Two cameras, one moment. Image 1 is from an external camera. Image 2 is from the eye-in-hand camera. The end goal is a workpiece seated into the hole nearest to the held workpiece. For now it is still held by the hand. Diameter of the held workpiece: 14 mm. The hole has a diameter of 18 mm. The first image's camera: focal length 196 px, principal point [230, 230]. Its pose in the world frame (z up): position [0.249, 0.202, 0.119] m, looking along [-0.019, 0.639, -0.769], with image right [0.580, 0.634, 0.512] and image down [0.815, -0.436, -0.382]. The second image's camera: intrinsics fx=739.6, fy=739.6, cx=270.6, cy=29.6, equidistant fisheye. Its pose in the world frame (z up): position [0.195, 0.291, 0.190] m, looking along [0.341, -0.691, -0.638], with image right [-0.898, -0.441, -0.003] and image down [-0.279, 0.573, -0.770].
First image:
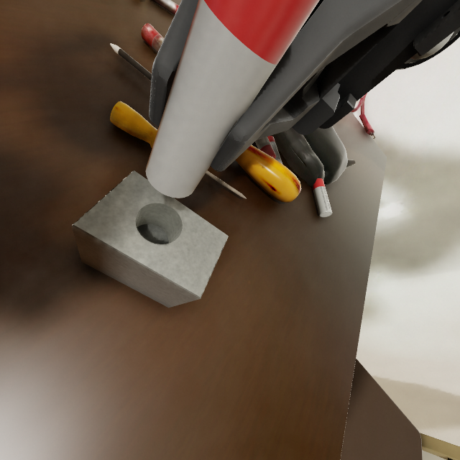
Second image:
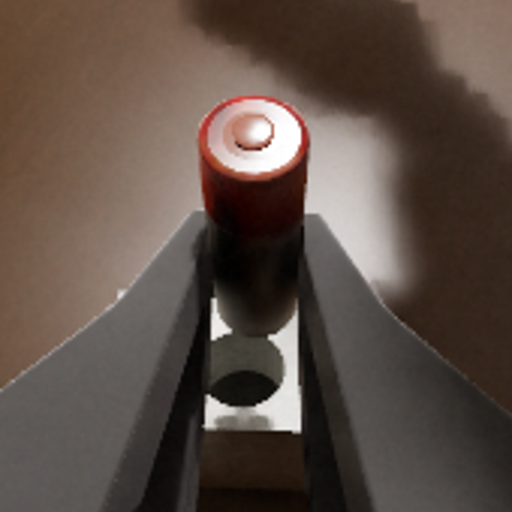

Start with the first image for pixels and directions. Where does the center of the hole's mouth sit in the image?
[160, 223]
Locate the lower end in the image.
[171, 178]
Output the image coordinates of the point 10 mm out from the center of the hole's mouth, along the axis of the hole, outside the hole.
[167, 211]
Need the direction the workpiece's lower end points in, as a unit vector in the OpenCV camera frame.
[-0.52, 0.45, 0.73]
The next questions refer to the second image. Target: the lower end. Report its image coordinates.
[256, 303]
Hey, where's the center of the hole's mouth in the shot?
[241, 368]
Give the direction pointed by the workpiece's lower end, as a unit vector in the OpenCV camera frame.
[-0.01, 0.72, 0.69]
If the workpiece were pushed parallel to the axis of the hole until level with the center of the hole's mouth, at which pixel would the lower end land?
[258, 366]
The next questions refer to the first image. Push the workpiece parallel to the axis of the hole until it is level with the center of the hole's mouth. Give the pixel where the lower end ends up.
[151, 219]
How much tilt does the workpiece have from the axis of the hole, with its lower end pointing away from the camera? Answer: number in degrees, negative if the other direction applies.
-4
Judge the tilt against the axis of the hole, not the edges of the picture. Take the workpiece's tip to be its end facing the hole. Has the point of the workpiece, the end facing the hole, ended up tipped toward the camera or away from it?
Toward the camera
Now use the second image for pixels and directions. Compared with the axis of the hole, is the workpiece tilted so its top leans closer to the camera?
yes
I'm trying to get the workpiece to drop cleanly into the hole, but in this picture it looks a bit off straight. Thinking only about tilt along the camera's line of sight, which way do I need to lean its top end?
Away from the camera
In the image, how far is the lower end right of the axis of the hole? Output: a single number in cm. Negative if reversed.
0.3
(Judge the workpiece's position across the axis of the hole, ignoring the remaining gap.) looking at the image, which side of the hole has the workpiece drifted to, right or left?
right
